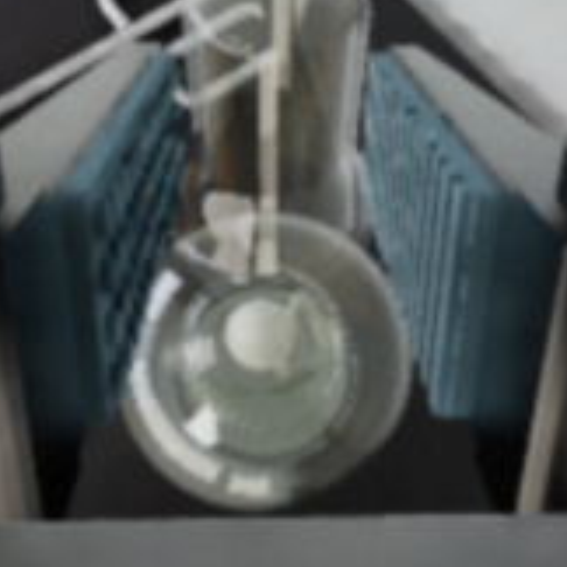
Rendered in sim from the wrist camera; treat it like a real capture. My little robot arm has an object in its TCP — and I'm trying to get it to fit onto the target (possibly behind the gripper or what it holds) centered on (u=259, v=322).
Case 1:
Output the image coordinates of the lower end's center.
[273, 209]
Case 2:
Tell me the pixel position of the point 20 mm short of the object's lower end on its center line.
[274, 116]
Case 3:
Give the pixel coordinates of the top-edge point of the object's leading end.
[274, 141]
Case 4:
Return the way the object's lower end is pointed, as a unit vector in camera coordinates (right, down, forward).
[-0.03, 0.67, 0.74]
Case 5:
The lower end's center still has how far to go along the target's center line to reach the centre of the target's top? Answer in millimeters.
Can't tell exactly from nearly end-on: about 51 to 70 mm. A look from the side would settle it.
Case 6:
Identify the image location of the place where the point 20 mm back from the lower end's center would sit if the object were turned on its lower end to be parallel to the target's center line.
[273, 166]
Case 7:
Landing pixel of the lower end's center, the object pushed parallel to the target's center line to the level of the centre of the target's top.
[274, 282]
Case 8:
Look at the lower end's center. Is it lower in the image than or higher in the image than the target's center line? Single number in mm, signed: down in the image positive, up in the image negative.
-9.8
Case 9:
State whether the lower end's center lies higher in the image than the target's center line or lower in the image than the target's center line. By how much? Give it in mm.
higher, 9.8 mm
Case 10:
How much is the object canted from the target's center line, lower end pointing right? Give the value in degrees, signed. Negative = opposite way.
0
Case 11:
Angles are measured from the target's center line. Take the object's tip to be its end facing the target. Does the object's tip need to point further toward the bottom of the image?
No
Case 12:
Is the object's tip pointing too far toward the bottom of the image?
Yes
